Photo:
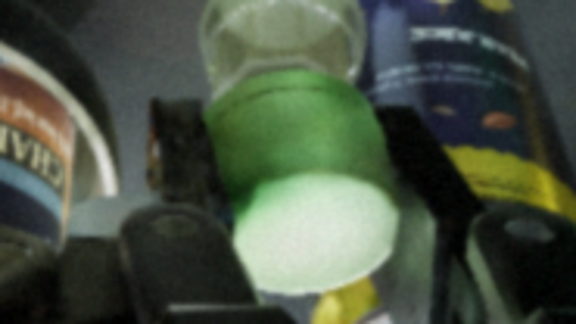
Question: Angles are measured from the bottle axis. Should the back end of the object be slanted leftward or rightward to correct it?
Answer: It should be slanted leftward.

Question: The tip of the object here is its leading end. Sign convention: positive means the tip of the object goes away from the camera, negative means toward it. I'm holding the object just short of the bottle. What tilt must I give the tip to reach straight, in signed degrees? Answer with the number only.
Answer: 6

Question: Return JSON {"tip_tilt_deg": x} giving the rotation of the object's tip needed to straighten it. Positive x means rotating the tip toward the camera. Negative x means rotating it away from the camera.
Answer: {"tip_tilt_deg": -6}

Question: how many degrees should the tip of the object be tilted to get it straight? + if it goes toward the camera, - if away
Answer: -6°
